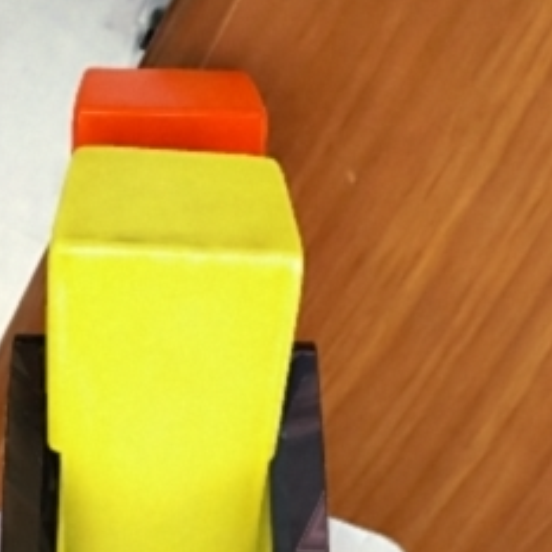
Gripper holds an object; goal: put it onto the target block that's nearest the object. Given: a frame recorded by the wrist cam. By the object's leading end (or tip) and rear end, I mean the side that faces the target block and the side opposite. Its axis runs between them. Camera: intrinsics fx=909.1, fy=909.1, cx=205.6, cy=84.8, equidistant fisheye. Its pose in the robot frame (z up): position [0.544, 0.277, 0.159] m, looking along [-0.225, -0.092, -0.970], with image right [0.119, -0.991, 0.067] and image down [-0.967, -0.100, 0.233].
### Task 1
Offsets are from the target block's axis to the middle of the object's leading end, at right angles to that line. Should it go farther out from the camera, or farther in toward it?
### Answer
Farther in toward the camera, 3.1 mm.
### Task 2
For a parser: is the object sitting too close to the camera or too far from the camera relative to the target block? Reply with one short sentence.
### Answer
It is too far from the camera.
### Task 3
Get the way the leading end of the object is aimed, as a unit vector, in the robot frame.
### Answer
[0.09, -0.01, -1.00]
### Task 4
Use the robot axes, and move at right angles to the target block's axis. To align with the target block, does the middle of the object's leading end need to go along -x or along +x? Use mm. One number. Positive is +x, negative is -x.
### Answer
+3.1
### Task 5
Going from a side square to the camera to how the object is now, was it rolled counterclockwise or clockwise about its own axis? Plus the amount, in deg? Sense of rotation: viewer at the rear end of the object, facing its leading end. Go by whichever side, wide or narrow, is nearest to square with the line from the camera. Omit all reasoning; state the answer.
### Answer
Clockwise, 4 deg
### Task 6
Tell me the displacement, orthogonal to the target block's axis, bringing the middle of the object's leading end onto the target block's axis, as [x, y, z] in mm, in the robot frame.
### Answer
[3.1, 0.2, 0.0]
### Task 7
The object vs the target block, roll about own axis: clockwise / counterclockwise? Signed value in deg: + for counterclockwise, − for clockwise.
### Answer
-2
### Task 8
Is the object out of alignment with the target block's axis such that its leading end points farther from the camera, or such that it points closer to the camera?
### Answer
Closer
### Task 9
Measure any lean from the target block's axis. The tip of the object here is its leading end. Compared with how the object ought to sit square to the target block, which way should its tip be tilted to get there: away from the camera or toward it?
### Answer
Away from the camera
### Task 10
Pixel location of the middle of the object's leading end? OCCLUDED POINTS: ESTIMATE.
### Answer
[163, 328]
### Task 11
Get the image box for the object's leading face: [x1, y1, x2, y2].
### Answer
[67, 140, 280, 474]
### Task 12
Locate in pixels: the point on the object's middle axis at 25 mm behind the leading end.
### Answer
[164, 433]
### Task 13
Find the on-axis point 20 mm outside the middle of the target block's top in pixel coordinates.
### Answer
[167, 357]
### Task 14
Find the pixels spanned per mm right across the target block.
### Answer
6.4
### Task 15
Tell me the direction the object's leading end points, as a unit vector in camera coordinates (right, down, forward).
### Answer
[-0.04, -0.31, 0.95]
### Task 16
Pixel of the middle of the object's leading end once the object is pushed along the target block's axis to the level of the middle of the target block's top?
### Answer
[162, 310]
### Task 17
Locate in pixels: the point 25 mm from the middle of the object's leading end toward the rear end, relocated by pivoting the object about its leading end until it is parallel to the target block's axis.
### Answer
[168, 420]
